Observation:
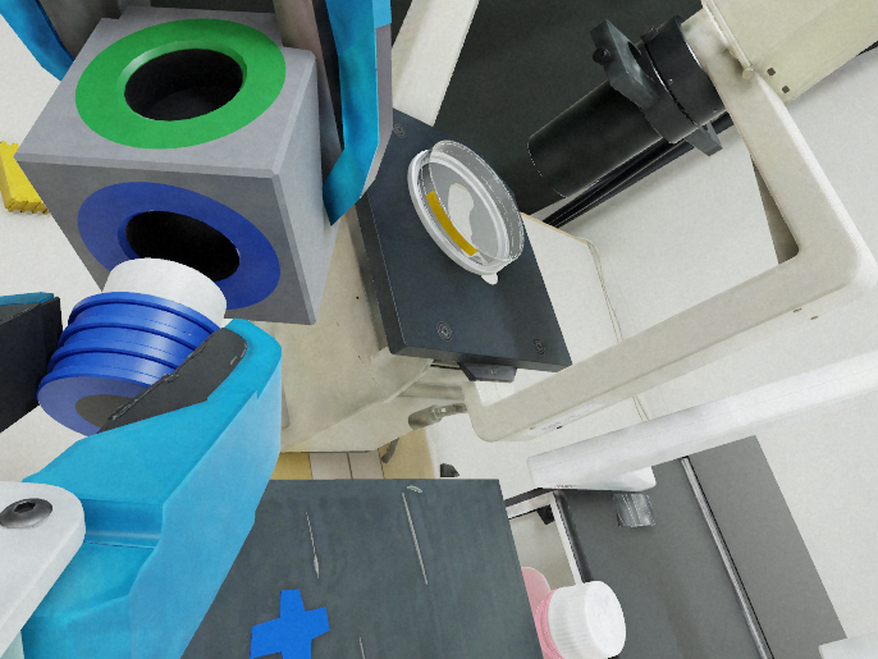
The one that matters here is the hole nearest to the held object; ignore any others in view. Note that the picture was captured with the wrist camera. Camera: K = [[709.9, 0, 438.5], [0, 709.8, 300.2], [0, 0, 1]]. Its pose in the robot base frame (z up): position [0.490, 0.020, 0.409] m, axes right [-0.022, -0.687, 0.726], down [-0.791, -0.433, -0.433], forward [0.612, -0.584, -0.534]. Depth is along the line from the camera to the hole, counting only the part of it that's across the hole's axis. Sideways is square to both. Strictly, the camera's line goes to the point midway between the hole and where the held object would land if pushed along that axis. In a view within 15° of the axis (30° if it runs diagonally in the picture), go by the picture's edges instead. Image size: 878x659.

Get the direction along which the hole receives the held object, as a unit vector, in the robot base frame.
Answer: [0.99, -0.05, 0.11]
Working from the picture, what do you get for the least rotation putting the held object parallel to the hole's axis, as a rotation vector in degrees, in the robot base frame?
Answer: [0, -1, -1]
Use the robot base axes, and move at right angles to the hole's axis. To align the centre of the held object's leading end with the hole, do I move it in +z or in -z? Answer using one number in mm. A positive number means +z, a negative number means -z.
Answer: -0.4
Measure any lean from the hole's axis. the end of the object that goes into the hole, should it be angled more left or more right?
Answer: right
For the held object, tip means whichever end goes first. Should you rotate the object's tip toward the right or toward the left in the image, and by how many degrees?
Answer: Toward the right, 2°
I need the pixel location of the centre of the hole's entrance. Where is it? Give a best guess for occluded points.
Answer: (181, 252)
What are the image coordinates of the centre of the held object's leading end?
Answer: (169, 291)
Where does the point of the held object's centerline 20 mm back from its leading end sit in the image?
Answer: (148, 352)
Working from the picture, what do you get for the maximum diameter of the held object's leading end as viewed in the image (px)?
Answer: 121
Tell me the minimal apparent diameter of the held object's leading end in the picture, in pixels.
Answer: 60
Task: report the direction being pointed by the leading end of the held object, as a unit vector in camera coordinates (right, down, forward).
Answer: [0.06, -0.81, 0.58]
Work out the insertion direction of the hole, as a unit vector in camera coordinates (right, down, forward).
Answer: [0.09, -0.81, 0.58]
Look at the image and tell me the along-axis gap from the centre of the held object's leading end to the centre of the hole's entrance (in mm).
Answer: 13.9
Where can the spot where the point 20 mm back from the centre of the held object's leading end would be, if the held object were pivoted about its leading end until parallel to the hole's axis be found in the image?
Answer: (146, 352)
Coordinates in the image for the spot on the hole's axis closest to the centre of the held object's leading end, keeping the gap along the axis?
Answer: (166, 290)
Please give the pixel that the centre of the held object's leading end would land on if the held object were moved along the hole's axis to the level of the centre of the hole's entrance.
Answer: (184, 253)
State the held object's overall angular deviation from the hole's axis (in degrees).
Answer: 2
